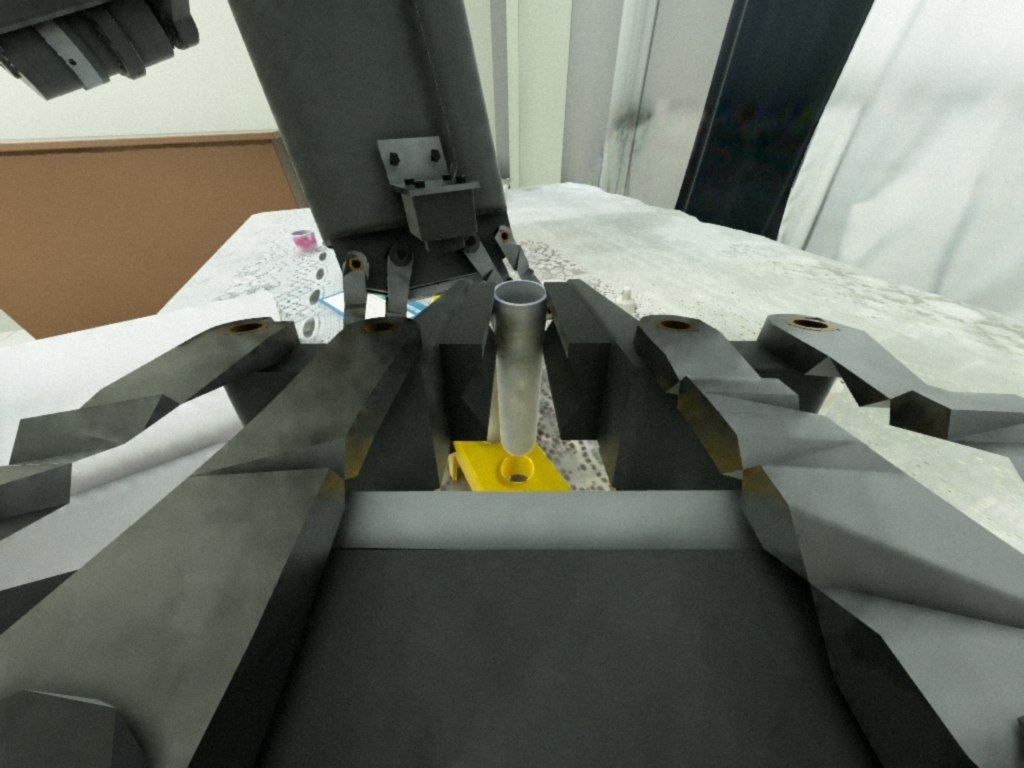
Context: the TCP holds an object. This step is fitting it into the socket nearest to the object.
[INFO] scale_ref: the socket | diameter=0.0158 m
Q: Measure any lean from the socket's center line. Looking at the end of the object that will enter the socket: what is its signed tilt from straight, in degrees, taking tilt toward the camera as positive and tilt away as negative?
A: -2°
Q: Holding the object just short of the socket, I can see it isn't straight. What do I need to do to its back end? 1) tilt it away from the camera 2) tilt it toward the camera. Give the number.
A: 1
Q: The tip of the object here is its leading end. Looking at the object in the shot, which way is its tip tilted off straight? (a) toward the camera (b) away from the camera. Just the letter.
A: b
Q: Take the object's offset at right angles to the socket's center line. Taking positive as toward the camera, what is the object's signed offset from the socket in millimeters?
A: +2.1 mm
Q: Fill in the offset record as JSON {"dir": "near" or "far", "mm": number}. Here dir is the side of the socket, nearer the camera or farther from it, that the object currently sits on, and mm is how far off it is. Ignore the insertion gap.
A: {"dir": "near", "mm": 2.1}
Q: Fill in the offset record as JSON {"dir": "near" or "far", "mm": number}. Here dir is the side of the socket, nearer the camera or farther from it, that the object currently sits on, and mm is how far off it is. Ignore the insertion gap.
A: {"dir": "near", "mm": 2.1}
